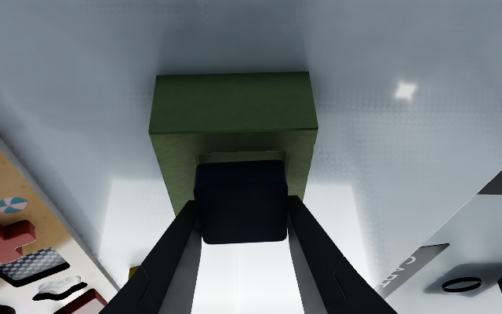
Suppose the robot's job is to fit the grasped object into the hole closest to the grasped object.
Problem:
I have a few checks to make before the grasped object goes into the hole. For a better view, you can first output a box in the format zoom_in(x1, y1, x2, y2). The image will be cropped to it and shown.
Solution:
zoom_in(150, 100, 340, 290)
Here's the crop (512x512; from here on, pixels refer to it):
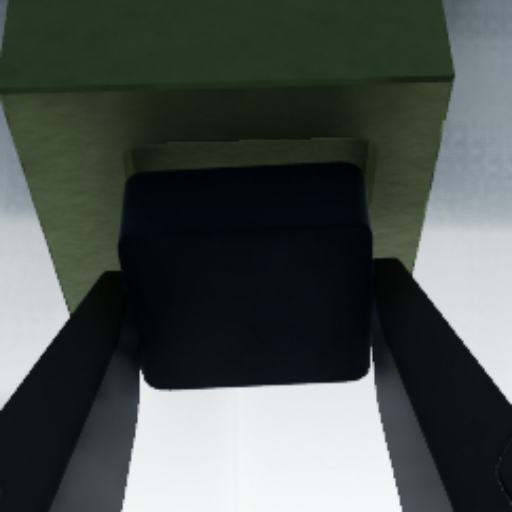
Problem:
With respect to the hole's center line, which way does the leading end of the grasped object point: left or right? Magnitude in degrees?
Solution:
Right, 1°
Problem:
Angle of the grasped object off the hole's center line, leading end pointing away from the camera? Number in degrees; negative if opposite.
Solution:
+13
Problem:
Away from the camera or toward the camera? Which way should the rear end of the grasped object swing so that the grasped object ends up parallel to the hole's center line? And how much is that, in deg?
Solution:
Away, 13°
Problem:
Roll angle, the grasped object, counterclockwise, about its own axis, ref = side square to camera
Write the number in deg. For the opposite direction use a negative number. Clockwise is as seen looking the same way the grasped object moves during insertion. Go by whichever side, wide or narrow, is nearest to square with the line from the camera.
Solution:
+3
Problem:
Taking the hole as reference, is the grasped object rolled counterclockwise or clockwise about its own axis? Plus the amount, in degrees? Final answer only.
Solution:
Counterclockwise, 2°
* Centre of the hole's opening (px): (251, 210)
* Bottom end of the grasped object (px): (250, 248)
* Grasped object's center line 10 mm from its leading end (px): (251, 303)
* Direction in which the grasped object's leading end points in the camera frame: [-0.02, -0.66, 0.75]
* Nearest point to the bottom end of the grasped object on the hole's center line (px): (253, 247)
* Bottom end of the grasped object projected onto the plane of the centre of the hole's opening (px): (249, 212)
